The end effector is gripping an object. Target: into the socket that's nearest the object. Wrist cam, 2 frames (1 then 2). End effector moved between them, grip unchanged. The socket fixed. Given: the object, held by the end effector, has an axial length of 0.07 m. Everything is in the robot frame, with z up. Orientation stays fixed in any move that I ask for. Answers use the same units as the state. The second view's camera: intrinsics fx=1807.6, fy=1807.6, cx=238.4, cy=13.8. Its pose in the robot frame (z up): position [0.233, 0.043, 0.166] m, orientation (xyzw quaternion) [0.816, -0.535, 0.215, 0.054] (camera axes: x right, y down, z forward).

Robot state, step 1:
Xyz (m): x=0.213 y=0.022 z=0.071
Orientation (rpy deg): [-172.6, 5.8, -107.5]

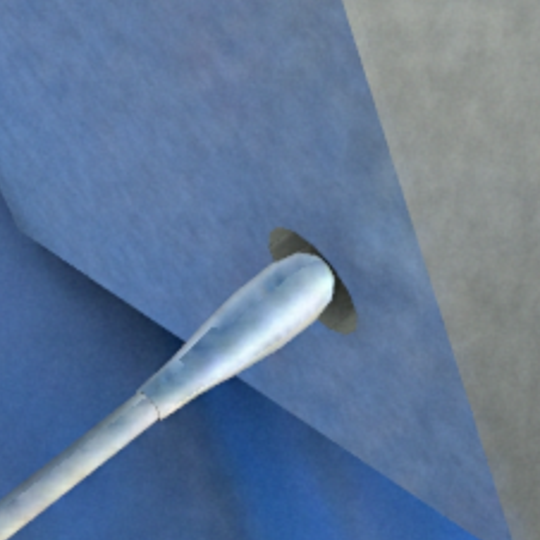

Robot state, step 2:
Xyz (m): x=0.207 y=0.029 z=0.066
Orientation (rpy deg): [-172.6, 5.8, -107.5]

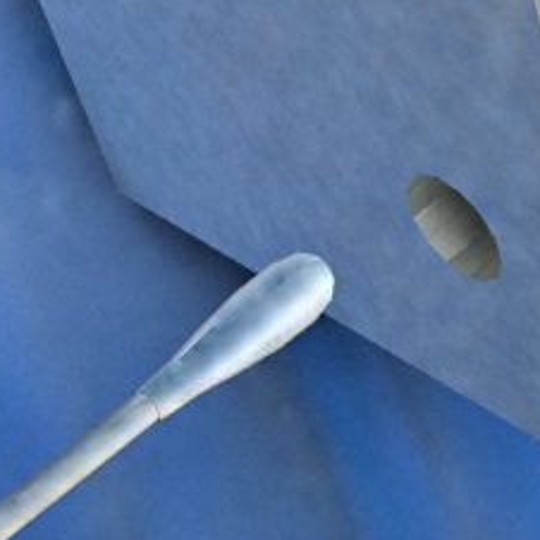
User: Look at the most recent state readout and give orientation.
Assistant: [-172.6, 5.8, -107.5]

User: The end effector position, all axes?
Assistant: x=0.207 y=0.029 z=0.066

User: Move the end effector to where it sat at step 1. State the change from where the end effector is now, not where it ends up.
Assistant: x=0.006 y=-0.007 z=0.005
